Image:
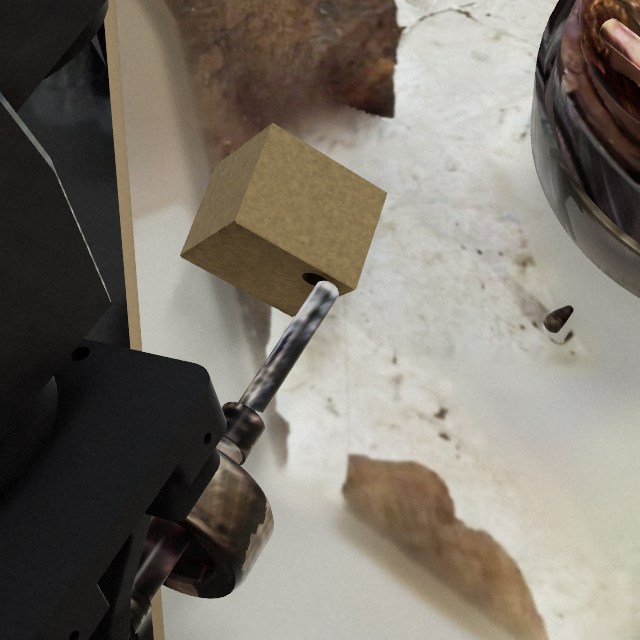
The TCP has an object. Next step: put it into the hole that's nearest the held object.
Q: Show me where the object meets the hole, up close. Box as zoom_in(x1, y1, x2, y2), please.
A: zoom_in(280, 260, 400, 380)
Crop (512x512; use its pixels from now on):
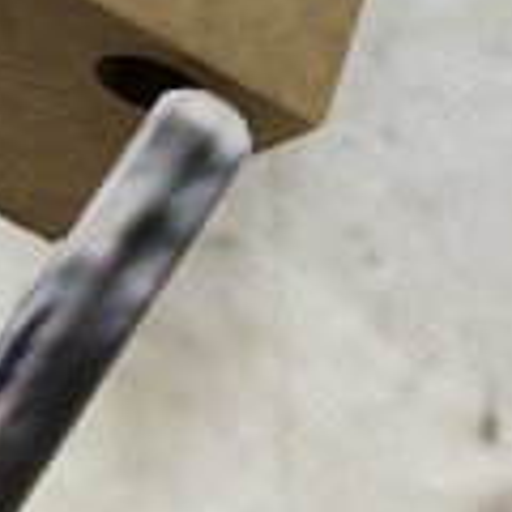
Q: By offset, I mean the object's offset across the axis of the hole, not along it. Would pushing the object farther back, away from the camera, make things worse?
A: No
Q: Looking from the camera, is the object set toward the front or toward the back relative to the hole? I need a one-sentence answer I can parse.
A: It is set toward the front.
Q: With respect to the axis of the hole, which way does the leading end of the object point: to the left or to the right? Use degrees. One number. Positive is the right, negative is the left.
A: 11
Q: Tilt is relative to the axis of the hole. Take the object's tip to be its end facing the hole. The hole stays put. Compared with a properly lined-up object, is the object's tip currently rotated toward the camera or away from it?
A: The tip is rotated 15° away from the camera.
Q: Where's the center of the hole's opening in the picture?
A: (150, 85)
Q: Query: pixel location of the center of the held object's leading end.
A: (208, 121)
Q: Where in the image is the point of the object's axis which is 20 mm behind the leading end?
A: (89, 303)
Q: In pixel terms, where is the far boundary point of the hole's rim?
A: (142, 108)
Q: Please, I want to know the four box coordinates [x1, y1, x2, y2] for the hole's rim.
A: [94, 54, 206, 114]
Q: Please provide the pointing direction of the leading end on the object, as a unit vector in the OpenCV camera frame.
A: [0.43, -0.67, 0.60]
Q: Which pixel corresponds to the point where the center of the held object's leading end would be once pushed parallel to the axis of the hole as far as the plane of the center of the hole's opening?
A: (221, 83)
